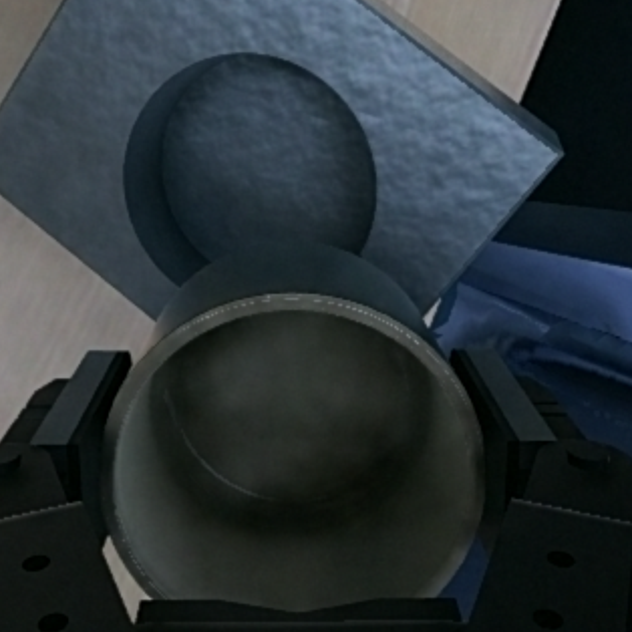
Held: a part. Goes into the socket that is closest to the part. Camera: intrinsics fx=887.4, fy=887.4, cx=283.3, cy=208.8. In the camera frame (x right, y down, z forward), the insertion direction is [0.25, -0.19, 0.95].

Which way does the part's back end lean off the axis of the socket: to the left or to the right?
right
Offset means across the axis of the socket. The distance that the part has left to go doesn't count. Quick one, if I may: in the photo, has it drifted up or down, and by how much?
Down, 31 mm
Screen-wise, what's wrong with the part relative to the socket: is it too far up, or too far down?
It's too far down on the screen.
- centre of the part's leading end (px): [290, 383]
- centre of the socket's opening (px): [245, 186]
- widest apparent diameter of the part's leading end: 294 px
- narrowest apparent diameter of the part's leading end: 278 px
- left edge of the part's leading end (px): [142, 382]
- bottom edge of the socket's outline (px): [246, 313]
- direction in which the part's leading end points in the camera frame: [0.00, -0.18, 0.98]
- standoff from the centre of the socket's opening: 32 mm
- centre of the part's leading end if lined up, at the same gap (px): [195, 216]
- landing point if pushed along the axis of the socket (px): [324, 328]
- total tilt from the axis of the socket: 14°
